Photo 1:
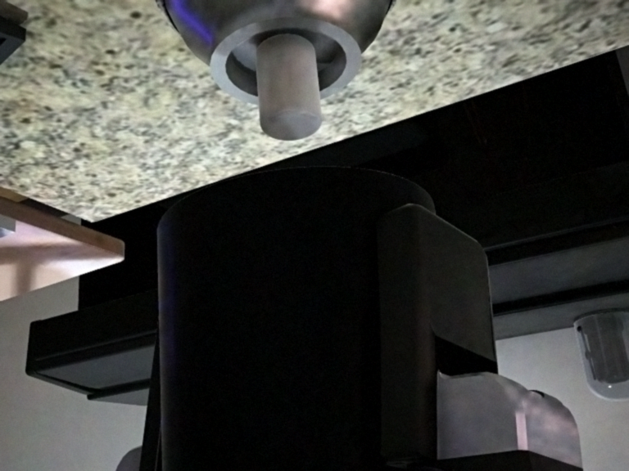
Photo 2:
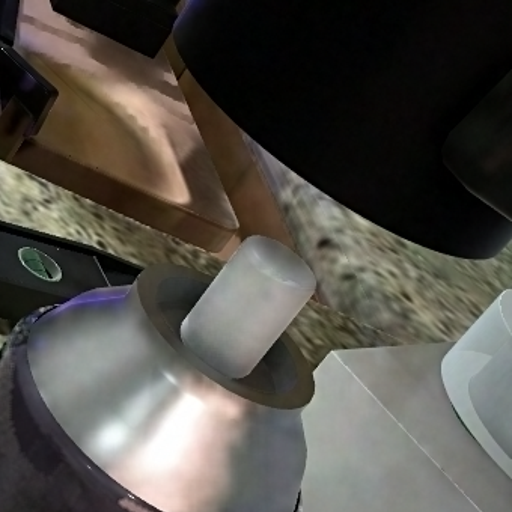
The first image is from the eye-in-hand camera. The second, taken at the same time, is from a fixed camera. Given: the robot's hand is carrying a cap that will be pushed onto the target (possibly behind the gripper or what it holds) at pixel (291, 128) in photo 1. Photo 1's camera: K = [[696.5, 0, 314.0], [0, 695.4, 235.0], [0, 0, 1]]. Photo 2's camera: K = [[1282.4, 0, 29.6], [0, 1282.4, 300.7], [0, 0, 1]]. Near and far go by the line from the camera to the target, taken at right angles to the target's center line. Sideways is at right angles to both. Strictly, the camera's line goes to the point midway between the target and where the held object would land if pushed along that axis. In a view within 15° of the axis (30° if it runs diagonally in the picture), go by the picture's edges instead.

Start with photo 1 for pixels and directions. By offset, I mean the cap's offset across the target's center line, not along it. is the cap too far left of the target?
yes

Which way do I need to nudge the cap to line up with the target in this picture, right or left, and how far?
Right, 0.6 mm

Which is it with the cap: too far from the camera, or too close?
Too far from the camera, 4.7 mm.
